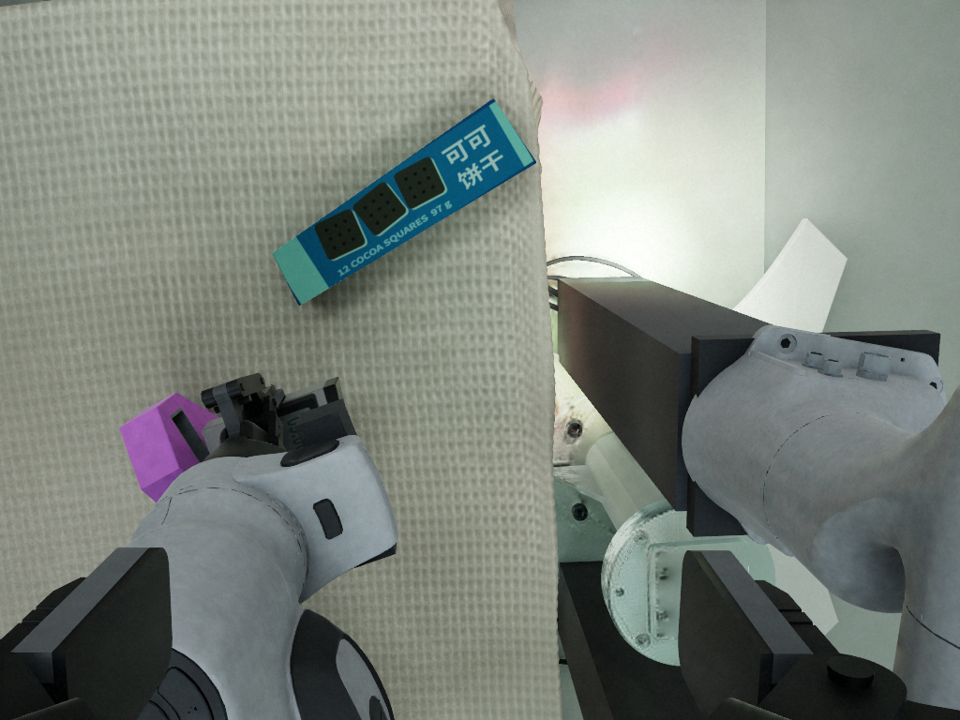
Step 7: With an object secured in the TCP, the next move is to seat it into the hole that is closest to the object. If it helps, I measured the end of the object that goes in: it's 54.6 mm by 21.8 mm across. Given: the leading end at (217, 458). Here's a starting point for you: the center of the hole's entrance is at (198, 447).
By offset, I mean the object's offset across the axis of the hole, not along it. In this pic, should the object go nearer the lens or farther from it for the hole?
Nearer

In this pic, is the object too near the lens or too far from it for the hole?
Too far

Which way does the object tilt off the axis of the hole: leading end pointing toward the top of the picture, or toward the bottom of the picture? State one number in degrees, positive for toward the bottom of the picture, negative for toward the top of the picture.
-12
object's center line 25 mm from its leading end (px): (249, 449)
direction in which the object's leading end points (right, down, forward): [-0.96, 0.29, 0.03]
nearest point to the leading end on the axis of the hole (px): (205, 444)
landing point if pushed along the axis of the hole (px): (210, 462)
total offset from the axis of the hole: 15.2 mm
